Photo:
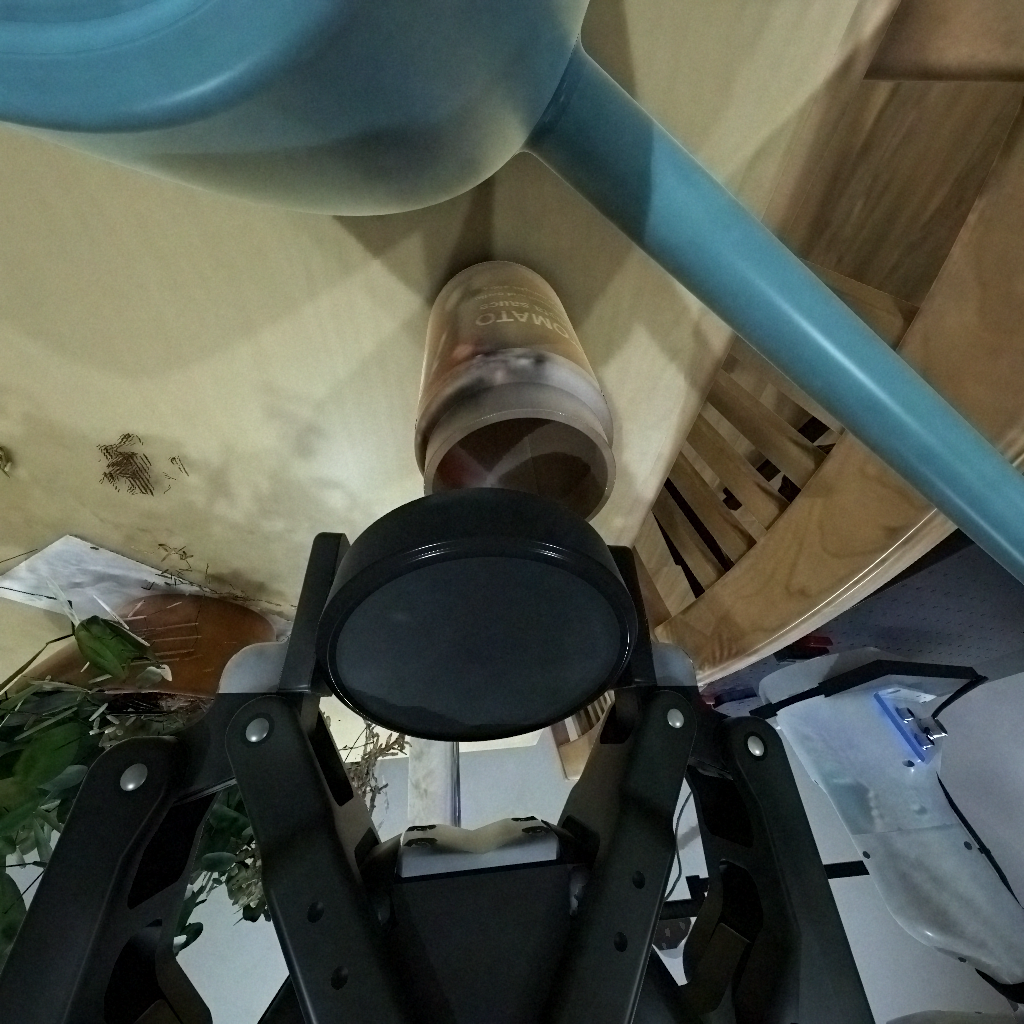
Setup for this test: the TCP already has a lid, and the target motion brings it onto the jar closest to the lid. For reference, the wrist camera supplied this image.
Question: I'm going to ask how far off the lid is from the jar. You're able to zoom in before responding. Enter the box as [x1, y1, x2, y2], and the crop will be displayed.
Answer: [270, 300, 730, 760]
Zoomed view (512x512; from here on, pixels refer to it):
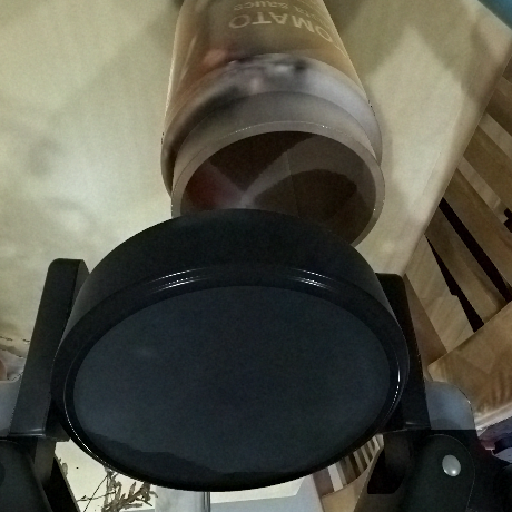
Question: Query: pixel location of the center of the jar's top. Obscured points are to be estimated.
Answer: [279, 213]
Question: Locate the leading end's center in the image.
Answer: [234, 341]
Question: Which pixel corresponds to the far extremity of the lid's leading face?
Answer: [249, 429]
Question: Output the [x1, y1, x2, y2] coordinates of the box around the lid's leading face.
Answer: [72, 208, 385, 431]
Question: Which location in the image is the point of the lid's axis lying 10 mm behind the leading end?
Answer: [236, 374]
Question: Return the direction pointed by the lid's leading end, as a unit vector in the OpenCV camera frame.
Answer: [-0.10, -0.55, 0.83]
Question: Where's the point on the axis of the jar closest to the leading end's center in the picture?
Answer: [298, 337]
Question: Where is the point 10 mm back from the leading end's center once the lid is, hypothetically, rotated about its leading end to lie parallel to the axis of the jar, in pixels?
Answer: [236, 380]
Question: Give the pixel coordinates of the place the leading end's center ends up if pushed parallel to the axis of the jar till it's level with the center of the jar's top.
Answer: [229, 215]
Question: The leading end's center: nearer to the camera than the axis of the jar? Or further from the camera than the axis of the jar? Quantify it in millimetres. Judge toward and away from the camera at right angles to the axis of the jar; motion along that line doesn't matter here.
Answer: 1.4 mm nearer
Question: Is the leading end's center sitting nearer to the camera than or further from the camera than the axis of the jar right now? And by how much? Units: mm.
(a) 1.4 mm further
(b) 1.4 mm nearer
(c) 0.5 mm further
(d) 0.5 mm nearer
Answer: b
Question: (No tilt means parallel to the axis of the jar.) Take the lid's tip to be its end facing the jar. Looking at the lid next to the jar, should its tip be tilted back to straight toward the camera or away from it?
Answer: Its tip should be tilted back toward the camera.
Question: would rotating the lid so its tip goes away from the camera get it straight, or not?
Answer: no
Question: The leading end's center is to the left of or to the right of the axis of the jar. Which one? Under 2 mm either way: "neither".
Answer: left
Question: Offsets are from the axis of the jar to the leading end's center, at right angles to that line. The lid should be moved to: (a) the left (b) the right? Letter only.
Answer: b
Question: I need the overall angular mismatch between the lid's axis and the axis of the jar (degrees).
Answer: 14
